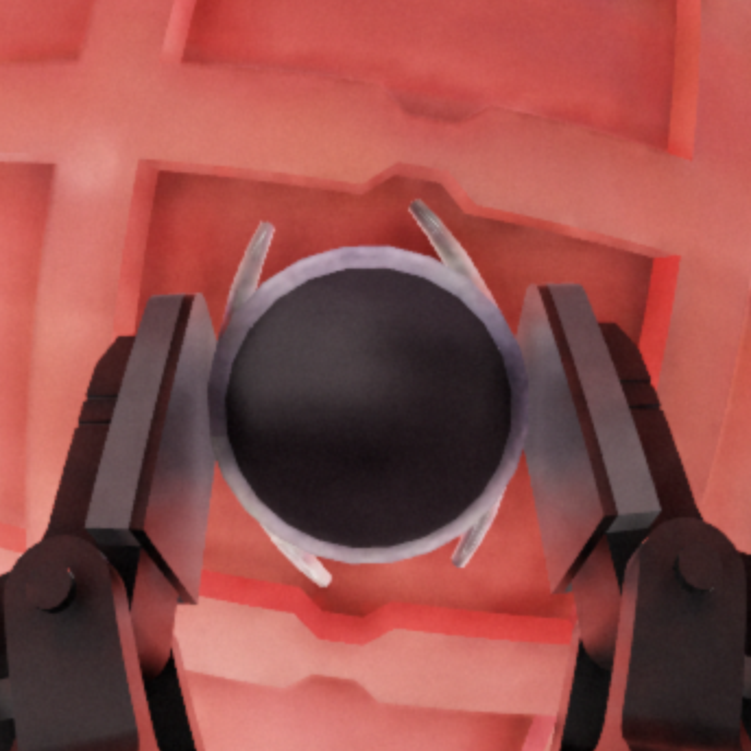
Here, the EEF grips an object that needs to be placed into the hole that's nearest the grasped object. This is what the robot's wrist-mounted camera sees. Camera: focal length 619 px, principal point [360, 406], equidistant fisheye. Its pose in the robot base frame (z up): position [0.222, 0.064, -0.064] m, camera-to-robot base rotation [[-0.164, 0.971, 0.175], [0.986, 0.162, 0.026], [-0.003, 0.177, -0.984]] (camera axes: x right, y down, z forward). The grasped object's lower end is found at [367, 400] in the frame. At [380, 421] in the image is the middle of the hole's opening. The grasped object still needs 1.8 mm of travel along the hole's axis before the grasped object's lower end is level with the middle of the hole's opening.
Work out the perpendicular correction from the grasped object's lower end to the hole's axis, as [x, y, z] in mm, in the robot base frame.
[3.3, 2.6, 0.0]
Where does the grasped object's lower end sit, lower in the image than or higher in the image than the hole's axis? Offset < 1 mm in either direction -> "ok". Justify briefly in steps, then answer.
Leading end at [367, 400], hole at [380, 421]
Gap along the axis ≈ 1.8 mm
Pushed straight in, it lands at [367, 398]
Its miss has a component of 23.0 px up in the image
Scale that way ≈ 6.24 px/mm
Offset = 23.0 / 6.24 = 3.7 mm
=> higher
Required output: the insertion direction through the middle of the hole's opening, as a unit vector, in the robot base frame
[0.00, 0.00, -1.00]
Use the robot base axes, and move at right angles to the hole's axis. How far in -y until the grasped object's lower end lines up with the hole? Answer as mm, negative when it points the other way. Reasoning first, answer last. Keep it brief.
Move right ≈ 2.0 mm, along [-0.16, 0.99, 0.00]
Move down in the image ≈ 3.7 mm, along [0.99, 0.16, 0.00]
y: 2.0 × 0.99 + 3.7 × 0.16 = 2.6 mm
=> -2.6
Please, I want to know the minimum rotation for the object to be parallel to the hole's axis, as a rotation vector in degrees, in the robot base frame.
[1, -1, 0]
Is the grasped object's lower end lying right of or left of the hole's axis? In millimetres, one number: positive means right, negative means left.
-2.0
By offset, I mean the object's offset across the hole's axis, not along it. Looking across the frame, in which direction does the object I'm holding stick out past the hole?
To the left.
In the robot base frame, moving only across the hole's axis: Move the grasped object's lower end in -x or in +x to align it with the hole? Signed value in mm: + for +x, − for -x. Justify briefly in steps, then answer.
Move right ≈ 2.0 mm, along [-0.16, 0.99, 0.00]
Move down in the image ≈ 3.7 mm, along [0.99, 0.16, 0.00]
x: 2.0 × -0.16 + 3.7 × 0.99 = 3.3 mm
=> +3.3
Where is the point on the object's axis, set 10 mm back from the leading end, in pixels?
[369, 413]
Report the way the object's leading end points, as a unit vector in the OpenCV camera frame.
[-0.01, -0.19, 0.98]
